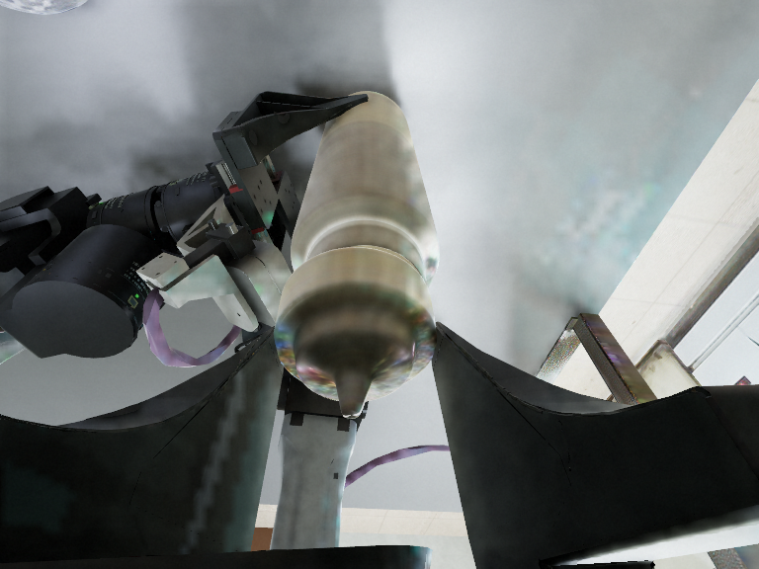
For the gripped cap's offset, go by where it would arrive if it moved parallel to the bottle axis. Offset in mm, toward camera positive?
3 mm
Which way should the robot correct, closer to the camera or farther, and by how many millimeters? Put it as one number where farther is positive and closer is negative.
+3 mm
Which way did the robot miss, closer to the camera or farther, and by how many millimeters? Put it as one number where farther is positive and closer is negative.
-3 mm
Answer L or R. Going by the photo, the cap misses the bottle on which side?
L
